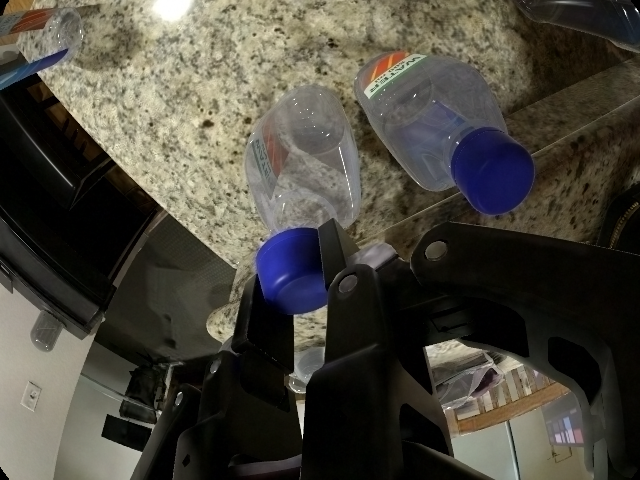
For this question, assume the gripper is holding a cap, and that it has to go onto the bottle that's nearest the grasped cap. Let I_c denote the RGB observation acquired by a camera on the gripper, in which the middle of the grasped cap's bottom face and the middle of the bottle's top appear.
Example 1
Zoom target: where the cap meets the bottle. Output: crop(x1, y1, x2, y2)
crop(220, 180, 360, 320)
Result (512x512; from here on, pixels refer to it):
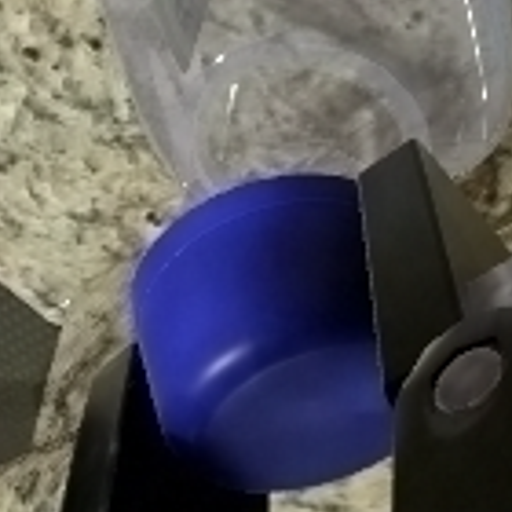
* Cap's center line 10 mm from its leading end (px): (300, 353)
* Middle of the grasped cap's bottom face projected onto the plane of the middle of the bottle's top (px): (277, 235)

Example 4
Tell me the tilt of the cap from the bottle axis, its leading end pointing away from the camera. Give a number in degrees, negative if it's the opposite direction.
-2.5
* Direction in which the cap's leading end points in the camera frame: [-0.32, -0.69, 0.65]
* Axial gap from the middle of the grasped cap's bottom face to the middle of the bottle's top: 6.9 mm
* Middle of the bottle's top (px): (290, 234)

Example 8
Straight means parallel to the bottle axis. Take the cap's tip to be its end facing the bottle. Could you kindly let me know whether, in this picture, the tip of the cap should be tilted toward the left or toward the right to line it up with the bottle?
The tip should be tilted toward the right.

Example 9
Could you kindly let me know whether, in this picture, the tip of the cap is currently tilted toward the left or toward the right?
The tip is tilted toward the left.
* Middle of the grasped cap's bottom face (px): (273, 280)
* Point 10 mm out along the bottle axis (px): (285, 300)
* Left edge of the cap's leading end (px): (127, 304)
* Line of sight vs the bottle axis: 43.0 deg
